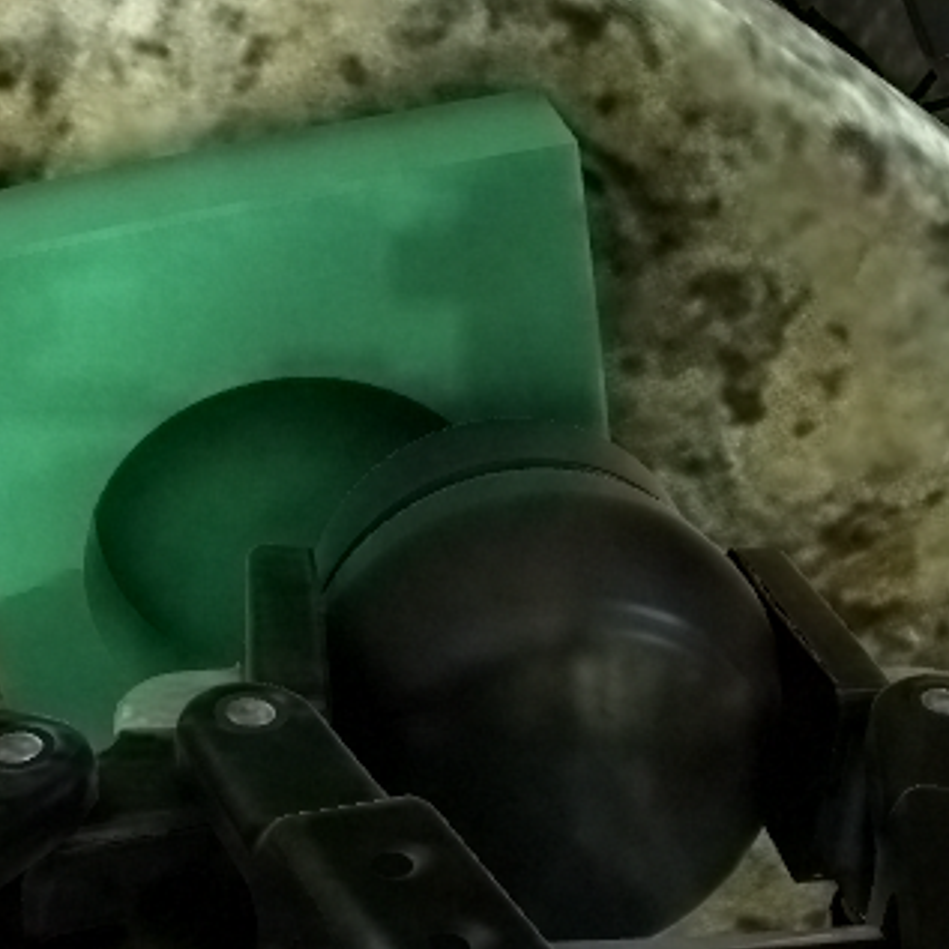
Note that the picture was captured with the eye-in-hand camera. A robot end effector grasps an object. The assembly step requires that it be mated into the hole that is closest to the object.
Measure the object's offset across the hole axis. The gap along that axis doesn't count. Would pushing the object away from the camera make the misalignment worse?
Yes

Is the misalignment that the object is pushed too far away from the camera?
Yes

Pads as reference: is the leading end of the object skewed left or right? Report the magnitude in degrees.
0°

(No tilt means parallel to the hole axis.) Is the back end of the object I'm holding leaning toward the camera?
Yes.

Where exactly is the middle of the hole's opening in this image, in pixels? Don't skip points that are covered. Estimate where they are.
[304, 577]

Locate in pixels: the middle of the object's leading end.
[500, 599]

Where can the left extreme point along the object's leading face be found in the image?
[304, 634]

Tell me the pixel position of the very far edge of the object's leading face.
[521, 758]

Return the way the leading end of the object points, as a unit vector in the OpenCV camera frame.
[0.01, -0.39, 0.92]

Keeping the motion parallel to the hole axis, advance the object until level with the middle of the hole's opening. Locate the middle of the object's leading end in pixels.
[494, 577]
